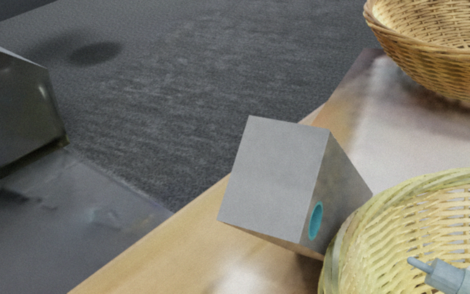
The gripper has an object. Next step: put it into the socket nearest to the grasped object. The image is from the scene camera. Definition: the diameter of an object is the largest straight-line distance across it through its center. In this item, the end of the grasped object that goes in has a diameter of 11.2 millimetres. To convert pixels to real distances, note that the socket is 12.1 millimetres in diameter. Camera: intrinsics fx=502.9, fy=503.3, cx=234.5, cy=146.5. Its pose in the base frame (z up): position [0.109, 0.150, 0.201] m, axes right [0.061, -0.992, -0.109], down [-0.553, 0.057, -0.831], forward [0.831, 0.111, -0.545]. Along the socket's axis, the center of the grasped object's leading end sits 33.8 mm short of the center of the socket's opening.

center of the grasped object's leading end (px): (407, 258)
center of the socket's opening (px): (315, 220)
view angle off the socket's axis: 74°
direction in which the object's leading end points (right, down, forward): [-0.87, -0.43, 0.24]
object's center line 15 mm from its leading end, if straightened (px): (456, 272)
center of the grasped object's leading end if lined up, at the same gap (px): (411, 245)
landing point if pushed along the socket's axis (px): (310, 231)
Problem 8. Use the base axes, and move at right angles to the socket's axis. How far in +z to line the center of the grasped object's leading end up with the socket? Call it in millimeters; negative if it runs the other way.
1
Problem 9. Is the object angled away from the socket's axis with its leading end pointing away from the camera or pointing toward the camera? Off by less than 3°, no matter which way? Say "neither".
toward
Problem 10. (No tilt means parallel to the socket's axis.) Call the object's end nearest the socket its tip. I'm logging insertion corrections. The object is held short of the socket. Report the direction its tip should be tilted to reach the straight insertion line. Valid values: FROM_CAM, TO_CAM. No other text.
FROM_CAM
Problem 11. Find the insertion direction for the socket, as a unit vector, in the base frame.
[0.43, 0.91, 0.00]
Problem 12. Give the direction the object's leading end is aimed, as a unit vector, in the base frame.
[0.38, 0.87, 0.32]
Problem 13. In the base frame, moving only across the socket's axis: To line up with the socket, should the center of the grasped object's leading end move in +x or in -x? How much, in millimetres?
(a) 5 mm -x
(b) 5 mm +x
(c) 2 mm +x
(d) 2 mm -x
b
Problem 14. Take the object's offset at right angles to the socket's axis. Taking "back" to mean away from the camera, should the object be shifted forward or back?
back
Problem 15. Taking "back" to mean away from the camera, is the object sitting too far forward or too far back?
too far forward
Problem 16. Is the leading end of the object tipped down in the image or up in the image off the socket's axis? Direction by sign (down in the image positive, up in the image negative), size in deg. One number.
-12
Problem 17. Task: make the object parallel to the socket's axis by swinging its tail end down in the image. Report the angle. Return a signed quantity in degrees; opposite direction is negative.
-12
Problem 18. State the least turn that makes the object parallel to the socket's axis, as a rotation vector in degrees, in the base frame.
[-17, 8, -1]
